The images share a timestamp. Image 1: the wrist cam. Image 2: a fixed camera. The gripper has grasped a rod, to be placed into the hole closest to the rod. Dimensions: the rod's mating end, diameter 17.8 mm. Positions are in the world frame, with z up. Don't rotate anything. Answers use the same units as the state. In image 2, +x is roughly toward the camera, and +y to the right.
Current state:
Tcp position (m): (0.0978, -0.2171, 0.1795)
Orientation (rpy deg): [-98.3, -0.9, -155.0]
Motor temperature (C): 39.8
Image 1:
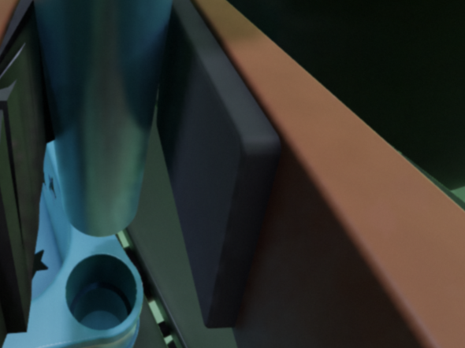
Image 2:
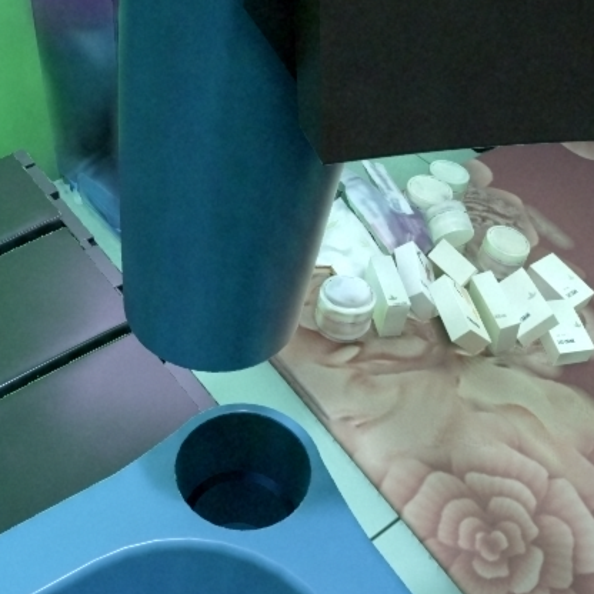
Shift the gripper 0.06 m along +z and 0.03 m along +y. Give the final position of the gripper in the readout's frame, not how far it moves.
(0.0978, -0.1871, 0.2395)

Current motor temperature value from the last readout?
39.8 C

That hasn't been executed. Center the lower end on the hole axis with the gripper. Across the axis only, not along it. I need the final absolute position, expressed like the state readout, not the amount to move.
(0.0955, -0.2130, 0.1795)
